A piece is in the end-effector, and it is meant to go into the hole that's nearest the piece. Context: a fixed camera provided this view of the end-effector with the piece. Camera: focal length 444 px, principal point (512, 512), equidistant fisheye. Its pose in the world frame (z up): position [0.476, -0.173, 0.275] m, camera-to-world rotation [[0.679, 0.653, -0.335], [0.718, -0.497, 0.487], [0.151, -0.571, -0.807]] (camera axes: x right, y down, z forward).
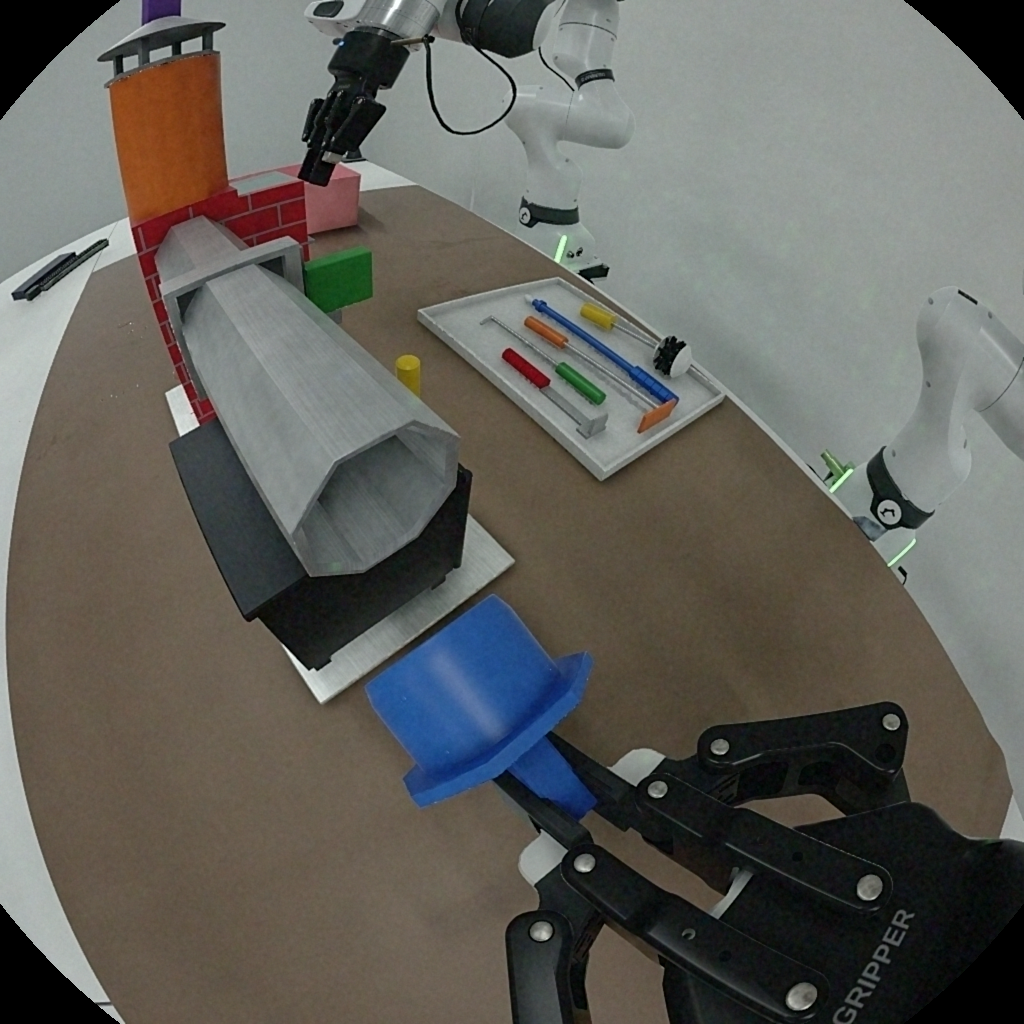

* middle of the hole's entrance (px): (383, 507)
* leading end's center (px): (429, 640)
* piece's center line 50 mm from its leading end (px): (535, 772)
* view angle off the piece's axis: 89.2°
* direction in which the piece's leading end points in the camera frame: [-0.60, -0.79, 0.14]
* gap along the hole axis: 37.4 mm
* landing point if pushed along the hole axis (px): (355, 549)
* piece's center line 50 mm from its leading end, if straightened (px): (552, 772)
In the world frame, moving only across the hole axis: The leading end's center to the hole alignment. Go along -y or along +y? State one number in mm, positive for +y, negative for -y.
12.2
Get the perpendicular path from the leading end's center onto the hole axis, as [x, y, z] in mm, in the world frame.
[0.0, 12.2, 12.5]
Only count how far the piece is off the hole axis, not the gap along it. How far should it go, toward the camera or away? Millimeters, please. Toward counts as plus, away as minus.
+9.0 mm
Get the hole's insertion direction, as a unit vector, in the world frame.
[-1.00, 0.00, 0.00]
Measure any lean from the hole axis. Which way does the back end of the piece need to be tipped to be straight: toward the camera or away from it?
The back end needs to be tipped toward the camera.
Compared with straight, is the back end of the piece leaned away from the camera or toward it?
Away from the camera
